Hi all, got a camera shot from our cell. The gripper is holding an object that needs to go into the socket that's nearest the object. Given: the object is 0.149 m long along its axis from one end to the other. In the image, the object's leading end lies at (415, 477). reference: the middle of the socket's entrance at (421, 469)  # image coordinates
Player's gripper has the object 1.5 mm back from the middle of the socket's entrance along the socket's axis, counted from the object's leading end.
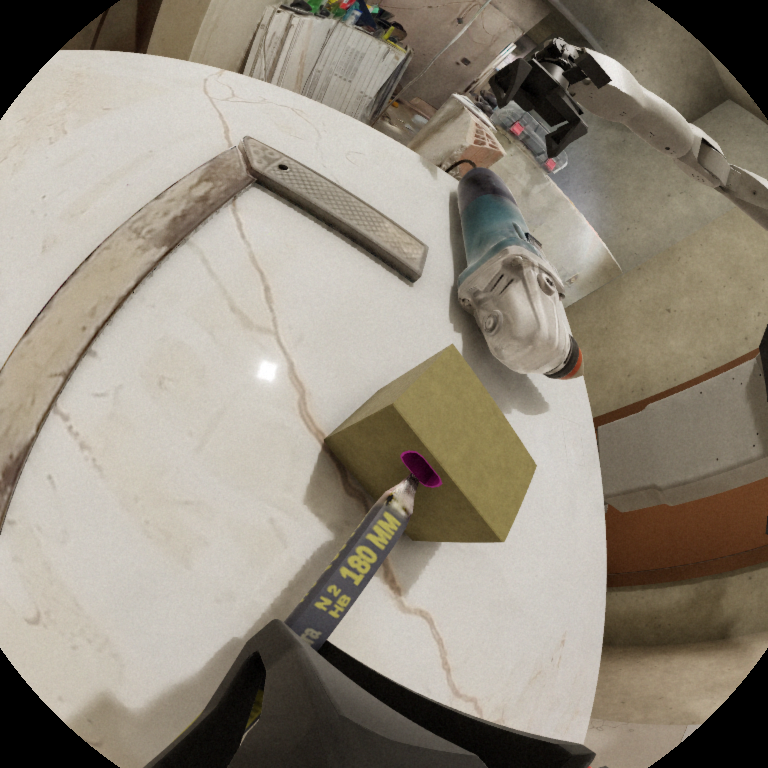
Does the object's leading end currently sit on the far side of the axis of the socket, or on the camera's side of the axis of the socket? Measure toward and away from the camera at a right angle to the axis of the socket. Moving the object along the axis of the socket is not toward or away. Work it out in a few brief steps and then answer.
Leading end at (415, 477), socket at (421, 469)
Gap along the axis ≈ 1.5 mm
Pushed straight in, it lands at (417, 474)
Its miss has a component of 5.8 px away from the camera
Scale that way ≈ 1.46 px/mm
Offset = 5.8 / 1.46 = 4.0 mm
So: far side
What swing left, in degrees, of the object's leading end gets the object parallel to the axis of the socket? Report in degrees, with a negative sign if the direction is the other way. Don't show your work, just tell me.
-4
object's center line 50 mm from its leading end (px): (333, 592)
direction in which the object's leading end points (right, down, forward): [0.53, -0.57, 0.63]
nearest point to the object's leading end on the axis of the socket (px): (418, 472)
